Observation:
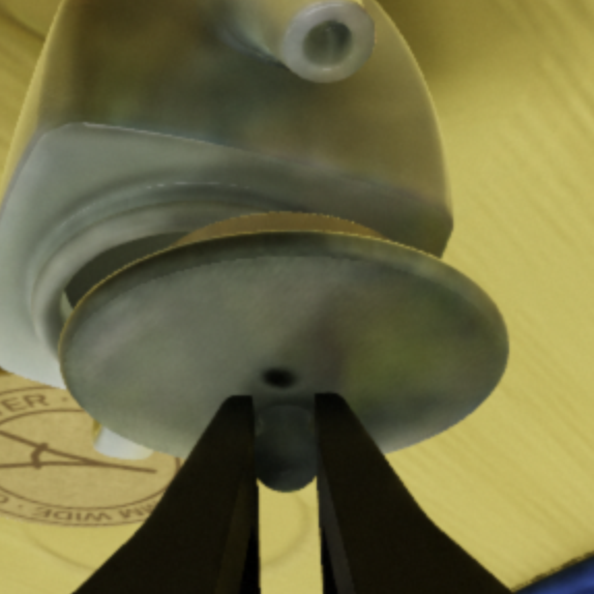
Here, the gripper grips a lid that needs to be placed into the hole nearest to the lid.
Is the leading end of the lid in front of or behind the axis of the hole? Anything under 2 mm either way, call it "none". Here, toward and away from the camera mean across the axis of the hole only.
in front

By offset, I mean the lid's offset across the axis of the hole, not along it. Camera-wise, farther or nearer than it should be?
Nearer

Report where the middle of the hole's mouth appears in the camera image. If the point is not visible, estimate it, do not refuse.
(202, 329)

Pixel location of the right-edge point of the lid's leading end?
(419, 294)

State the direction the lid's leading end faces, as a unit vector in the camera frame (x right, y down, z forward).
[-0.01, -0.80, 0.60]

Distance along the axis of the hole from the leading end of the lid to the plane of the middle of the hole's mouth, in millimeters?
2.8 mm

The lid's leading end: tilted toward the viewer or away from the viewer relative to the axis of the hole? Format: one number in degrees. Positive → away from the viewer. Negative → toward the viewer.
-5

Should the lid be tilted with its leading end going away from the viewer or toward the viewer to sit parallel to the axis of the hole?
away

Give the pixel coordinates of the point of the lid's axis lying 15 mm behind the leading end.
(284, 397)

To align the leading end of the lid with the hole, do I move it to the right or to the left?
left

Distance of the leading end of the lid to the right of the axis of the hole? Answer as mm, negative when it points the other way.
10.8

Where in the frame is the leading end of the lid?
(280, 294)

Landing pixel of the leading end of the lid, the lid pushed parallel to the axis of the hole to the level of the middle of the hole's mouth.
(280, 278)
